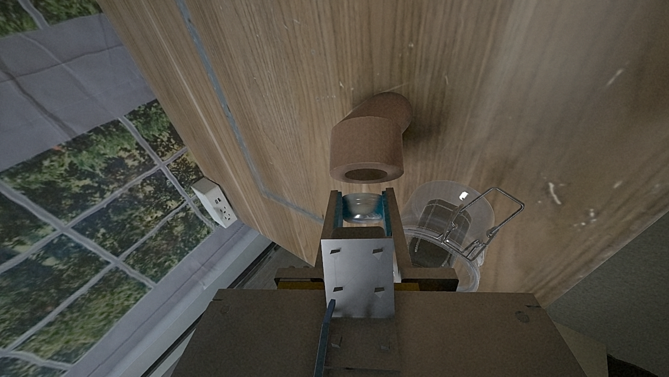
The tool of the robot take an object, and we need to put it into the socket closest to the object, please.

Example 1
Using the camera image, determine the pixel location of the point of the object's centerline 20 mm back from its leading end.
[362, 221]
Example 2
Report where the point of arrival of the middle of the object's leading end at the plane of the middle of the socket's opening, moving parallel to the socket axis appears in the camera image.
[362, 176]
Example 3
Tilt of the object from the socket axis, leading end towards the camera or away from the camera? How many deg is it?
Away, 2 deg
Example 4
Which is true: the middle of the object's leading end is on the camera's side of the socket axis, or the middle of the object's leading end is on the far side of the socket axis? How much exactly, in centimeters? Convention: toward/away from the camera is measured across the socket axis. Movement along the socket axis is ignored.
Hard to tell from this view: somewhere between 0.30 cm to the camera's side and 1.00 cm to the far side. I'd look again from closer, or from another side.
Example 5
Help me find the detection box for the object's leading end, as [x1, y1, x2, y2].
[342, 192, 383, 201]
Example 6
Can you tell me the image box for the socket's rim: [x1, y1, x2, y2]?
[344, 168, 387, 180]
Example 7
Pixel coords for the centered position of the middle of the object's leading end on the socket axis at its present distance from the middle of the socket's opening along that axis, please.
[366, 196]
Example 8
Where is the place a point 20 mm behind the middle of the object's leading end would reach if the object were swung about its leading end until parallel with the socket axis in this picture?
[362, 222]
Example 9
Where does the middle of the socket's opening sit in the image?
[365, 175]
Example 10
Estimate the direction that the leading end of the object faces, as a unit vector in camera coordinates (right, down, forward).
[0.01, -0.97, 0.26]
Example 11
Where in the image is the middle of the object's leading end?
[362, 197]
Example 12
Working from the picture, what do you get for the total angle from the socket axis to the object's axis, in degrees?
2 deg
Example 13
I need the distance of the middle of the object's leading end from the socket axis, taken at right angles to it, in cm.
0.46 cm
